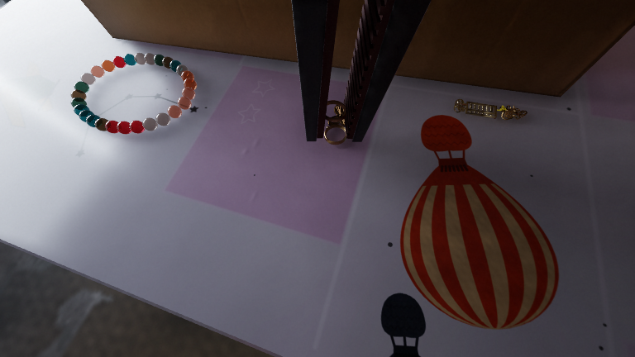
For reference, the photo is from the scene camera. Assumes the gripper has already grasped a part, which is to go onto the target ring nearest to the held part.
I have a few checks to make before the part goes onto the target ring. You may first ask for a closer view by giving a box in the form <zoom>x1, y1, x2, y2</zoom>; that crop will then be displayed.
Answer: <zoom>290, 70, 390, 170</zoom>
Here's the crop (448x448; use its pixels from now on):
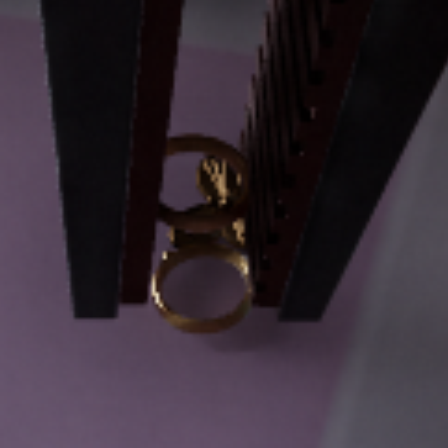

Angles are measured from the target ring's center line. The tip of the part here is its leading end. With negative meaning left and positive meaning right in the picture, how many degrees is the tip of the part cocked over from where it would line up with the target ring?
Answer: -8°

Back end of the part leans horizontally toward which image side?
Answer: Right

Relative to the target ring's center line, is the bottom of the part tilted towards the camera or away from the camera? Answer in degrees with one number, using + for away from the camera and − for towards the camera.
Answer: -2

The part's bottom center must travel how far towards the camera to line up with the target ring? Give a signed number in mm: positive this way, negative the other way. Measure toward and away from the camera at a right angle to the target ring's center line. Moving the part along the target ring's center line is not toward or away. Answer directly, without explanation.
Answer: 0

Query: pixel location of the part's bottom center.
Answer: x=197, y=189

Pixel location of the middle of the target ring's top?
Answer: x=200, y=280

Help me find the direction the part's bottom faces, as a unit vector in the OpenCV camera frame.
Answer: [-0.05, 0.49, 0.87]

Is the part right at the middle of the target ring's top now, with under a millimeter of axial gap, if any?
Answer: No

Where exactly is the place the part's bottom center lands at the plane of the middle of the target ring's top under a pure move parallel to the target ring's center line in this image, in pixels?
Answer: x=202, y=279
